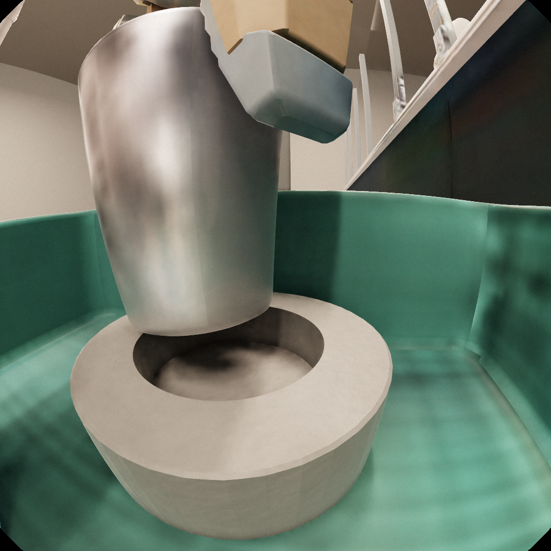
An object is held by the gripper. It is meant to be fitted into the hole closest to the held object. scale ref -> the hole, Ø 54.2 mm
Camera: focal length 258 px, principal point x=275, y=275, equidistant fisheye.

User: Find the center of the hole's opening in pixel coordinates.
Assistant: x=227, y=337
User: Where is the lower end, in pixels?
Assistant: x=201, y=312
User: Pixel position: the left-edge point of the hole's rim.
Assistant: x=134, y=344
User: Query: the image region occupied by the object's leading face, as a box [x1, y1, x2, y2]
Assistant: [133, 295, 271, 339]
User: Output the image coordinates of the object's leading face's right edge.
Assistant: x=269, y=302
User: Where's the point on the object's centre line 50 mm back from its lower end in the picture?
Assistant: x=184, y=153
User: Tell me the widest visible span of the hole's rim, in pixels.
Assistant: 191 px
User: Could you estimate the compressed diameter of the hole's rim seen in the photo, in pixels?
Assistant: 95 px
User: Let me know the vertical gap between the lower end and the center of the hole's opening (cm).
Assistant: 0.43 cm
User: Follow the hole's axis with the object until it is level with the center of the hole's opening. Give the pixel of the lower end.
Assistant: x=202, y=325
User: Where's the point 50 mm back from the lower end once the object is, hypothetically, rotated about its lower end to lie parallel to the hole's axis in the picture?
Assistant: x=193, y=146
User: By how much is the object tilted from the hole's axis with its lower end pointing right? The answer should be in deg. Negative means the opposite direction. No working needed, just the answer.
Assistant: 3.6
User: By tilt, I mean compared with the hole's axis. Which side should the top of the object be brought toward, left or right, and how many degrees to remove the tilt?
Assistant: Right, 3.6°
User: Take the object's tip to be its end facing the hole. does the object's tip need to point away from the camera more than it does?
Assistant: yes
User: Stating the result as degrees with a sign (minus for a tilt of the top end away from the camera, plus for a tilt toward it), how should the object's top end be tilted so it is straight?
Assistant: +6.5°
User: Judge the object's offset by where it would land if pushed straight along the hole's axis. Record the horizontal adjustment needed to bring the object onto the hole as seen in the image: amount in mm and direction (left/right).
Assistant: 6.9 mm right
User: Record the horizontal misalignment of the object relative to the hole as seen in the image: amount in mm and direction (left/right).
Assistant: 6.9 mm left
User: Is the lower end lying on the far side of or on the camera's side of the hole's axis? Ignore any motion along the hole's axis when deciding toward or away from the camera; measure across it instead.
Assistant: far side
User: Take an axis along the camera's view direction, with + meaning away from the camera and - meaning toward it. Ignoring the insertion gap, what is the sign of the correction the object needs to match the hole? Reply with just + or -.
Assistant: -
